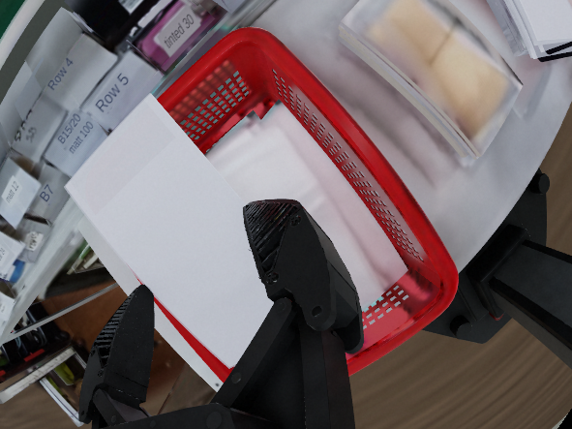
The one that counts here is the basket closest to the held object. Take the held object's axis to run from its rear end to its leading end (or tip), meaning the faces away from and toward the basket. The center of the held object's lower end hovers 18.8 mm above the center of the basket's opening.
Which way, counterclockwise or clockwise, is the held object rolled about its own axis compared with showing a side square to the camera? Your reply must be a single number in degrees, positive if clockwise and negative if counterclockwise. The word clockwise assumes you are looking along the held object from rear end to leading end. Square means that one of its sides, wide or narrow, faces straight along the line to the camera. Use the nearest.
+20

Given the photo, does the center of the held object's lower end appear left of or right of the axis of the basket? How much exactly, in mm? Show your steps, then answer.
Leading end at (193, 251), basket at (262, 243)
Gap along the axis ≈ 18.8 mm
Pushed straight in, it lands at (204, 244)
Its miss has a component of 58.7 px left
Scale that way ≈ 1.5 px/mm
Offset = 58.7 / 1.5 = 39.1 mm
So: 39.1 mm left

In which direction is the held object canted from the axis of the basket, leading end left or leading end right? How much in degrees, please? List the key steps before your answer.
Leading end at (193, 251)
10 mm back along its center line: (189, 258)
If it were straight, that would be at (187, 256)
The difference has a component of 2.2 px right
At about 1.6 px/mm, that's 2.2 / 1.6 = 1.4 mm
Its rear end leans asin(1.4 / 10) = 8° that way, so its leading end points left
So: 8° left

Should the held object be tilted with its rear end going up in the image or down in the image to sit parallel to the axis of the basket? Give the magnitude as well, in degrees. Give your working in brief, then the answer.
Leading end at (193, 251)
10 mm back along its center line: (189, 258)
If it were straight, that would be at (187, 256)
The difference has a component of 2.3 px down in the image
At about 1.64 px/mm, that's 2.3 / 1.64 = 1.4 mm
Its rear end leans asin(1.4 / 10) = 8° that way, so its leading end points up in the image
So: 8° up

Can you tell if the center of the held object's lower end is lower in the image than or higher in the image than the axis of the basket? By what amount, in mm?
3.4 mm lower

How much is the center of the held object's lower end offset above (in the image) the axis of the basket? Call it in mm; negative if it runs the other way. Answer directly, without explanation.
-3.4
